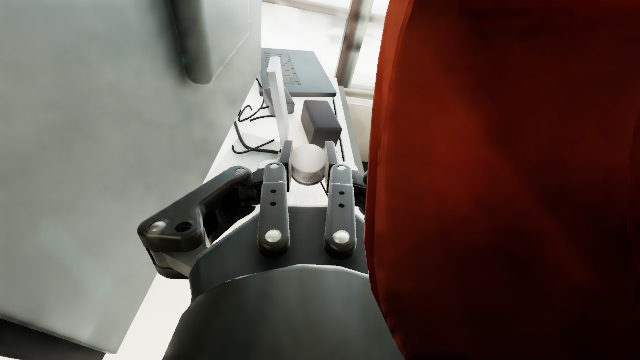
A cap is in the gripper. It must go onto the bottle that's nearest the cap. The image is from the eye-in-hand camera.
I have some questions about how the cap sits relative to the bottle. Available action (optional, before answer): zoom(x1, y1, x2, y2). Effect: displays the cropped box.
zoom(260, 150, 360, 250)
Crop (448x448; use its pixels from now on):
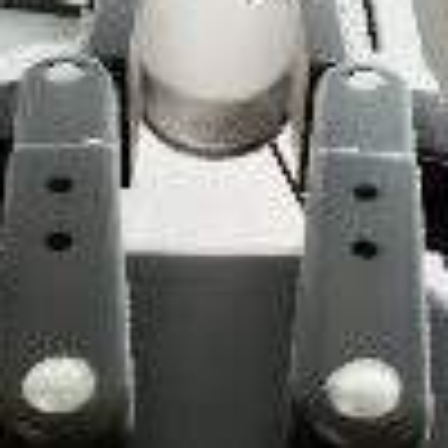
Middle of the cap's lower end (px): (215, 91)
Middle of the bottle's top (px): (189, 224)
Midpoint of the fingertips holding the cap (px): (217, 8)
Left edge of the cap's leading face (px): (134, 79)
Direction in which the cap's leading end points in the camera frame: [-0.06, 0.52, 0.85]
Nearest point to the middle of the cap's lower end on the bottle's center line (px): (215, 92)
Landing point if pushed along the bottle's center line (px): (189, 223)
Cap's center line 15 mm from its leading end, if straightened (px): (228, 24)

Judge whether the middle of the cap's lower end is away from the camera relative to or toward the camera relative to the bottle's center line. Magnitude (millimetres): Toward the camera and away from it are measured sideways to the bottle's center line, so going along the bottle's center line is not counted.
Away, 0.2 mm

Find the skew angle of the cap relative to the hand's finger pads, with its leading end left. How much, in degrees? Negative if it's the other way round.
0

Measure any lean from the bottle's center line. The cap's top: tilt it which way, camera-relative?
Away from the camera.

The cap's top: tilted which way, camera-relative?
Toward the camera.
